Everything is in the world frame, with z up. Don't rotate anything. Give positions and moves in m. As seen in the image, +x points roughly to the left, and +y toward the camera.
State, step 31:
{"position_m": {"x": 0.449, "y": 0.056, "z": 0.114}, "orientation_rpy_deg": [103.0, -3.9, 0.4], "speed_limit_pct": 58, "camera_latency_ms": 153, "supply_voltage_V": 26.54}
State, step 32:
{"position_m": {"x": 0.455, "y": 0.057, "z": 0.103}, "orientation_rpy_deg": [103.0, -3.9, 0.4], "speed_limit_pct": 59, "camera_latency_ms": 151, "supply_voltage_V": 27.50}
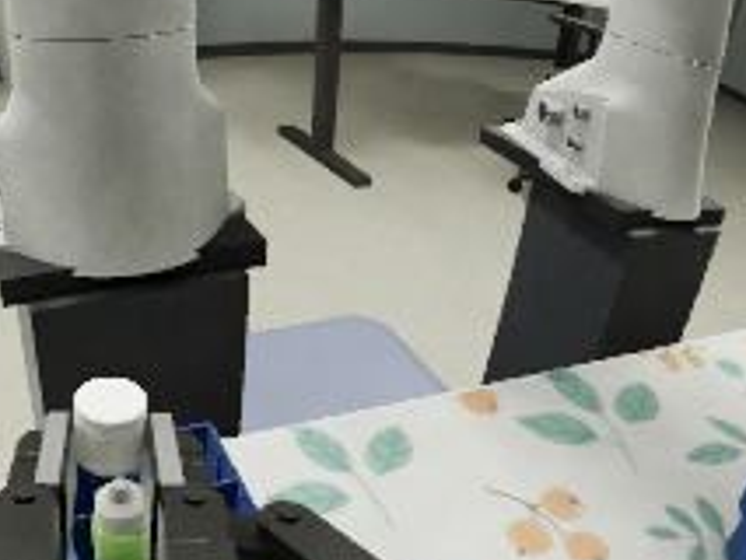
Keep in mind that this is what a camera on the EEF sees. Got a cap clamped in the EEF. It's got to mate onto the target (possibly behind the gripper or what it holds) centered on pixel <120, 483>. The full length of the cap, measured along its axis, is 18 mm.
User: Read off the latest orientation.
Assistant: [103.0, -3.9, 0.4]
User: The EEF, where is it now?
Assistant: {"x": 0.455, "y": 0.057, "z": 0.103}
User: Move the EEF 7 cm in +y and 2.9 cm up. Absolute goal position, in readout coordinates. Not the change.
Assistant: {"x": 0.455, "y": 0.127, "z": 0.132}
